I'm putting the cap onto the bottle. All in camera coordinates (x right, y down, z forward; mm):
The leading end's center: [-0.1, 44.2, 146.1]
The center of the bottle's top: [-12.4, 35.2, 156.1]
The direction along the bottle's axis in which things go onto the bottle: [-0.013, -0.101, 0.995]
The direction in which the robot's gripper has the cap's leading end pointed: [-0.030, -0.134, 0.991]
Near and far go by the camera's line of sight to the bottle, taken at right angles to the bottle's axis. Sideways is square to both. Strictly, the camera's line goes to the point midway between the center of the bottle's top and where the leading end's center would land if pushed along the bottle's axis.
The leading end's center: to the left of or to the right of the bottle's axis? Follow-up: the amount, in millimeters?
13 mm right

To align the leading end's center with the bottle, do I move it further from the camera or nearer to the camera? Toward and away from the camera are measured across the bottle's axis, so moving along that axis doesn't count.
Nearer

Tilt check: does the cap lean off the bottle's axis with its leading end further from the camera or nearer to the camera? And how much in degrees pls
2° nearer

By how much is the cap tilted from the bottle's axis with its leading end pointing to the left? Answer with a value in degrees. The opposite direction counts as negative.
1
